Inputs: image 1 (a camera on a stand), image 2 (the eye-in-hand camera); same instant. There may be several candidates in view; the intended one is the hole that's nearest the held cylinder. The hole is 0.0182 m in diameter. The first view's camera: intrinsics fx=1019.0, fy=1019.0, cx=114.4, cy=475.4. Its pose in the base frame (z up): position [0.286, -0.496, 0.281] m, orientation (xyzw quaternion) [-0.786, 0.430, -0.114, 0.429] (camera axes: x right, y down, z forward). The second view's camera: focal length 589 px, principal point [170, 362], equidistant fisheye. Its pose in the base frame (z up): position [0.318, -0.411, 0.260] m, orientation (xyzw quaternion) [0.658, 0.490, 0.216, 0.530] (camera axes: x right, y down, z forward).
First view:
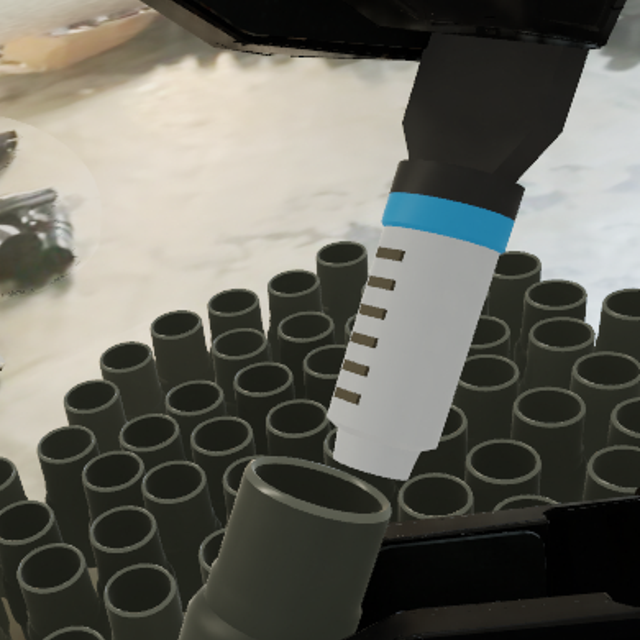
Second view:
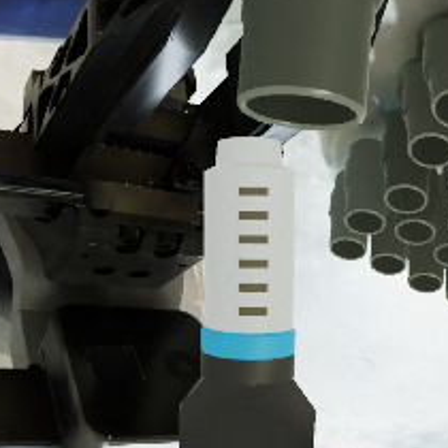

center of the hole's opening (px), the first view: [319, 484]
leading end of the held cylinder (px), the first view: [370, 468]
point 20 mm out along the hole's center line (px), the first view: [363, 346]
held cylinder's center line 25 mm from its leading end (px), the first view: [428, 280]
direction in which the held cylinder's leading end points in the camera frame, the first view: [-0.25, 0.95, 0.20]
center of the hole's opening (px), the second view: [300, 113]
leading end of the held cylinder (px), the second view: [249, 141]
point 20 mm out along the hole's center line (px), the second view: [290, 233]
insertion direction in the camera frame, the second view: [0.10, -0.98, -0.15]
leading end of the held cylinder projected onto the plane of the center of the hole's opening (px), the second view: [252, 108]
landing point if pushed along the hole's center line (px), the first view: [356, 508]
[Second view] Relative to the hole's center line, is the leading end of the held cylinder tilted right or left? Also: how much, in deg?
6° left
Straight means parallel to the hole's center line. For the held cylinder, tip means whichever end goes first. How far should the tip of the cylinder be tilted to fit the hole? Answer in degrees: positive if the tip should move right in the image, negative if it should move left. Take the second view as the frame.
+6°
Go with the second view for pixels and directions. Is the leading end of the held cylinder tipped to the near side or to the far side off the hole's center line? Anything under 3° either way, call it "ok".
near side
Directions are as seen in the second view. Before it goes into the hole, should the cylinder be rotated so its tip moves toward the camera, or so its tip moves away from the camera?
It should be rotated so its tip moves away from the camera.
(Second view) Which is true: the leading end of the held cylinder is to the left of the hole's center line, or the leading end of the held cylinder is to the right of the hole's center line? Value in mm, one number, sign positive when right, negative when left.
-8
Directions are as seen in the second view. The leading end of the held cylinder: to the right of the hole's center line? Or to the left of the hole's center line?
left
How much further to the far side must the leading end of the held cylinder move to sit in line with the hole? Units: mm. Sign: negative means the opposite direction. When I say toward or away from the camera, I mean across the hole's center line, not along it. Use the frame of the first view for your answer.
5
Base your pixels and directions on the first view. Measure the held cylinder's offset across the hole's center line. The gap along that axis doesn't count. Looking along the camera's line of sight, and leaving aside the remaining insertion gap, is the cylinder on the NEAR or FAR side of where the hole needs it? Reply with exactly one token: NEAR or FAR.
NEAR
